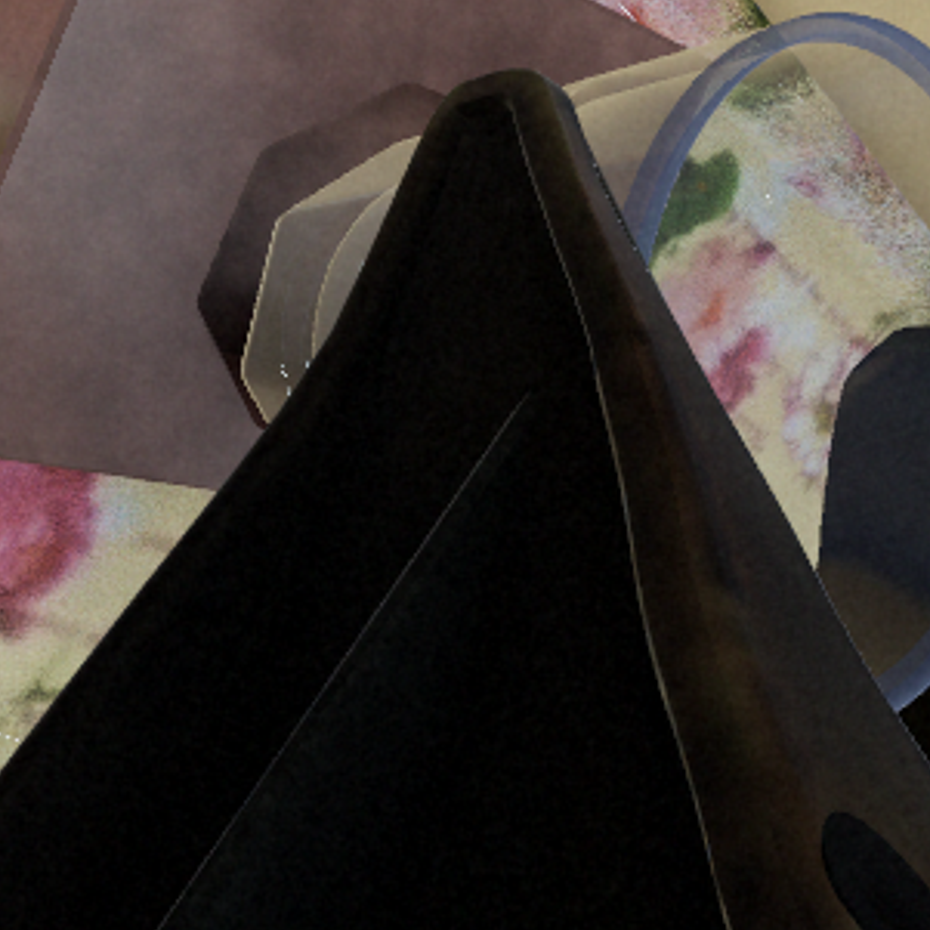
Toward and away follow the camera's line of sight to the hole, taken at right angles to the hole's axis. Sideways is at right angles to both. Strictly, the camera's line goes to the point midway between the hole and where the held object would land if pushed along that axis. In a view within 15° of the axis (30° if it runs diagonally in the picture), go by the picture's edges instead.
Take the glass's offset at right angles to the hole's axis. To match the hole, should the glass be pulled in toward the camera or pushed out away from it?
Pushed out

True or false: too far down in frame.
True

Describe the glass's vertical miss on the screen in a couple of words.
Too far down

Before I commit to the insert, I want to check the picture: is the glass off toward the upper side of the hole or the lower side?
It's off toward the lower side in the picture.

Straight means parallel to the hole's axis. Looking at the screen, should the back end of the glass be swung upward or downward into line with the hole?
downward

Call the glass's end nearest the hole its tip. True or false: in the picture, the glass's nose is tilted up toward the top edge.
False
